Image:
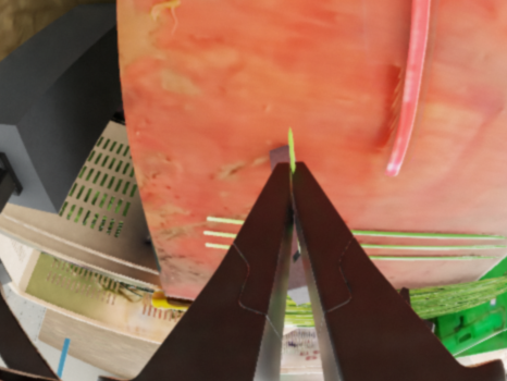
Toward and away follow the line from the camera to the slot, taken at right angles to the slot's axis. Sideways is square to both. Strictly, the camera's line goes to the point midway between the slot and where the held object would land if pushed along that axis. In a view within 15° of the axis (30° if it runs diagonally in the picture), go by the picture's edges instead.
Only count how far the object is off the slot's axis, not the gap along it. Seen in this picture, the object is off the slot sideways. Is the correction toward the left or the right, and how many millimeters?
Toward the left, 2.8 mm

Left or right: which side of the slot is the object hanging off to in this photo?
right

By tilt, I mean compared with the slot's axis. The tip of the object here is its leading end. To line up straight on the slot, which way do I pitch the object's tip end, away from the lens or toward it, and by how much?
Toward the lens, 20°

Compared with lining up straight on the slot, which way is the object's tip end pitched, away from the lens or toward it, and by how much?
Away from the lens, 20°

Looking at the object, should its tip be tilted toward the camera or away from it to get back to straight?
toward

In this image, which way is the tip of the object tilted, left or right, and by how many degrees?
Left, 7 degrees
